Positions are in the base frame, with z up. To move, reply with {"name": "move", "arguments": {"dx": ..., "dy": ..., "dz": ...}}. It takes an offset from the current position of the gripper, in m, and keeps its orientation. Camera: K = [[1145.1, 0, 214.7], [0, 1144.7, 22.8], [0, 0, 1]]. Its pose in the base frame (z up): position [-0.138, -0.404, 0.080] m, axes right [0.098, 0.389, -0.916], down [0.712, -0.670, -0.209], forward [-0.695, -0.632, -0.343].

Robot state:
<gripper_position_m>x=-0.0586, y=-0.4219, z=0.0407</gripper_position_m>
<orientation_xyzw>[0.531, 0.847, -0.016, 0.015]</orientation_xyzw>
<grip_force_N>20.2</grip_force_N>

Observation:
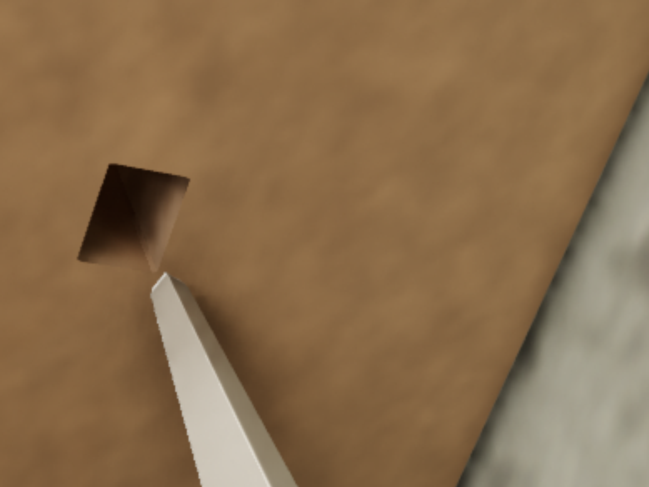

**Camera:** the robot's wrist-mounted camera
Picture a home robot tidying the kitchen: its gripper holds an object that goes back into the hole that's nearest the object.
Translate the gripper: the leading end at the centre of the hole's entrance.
{"name": "move", "arguments": {"dx": -0.0031, "dy": 0.0050, "dz": 0.0050}}
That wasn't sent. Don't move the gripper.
{"name": "move", "arguments": {"dx": 0.0000, "dy": 0.0000, "dz": 0.0000}}
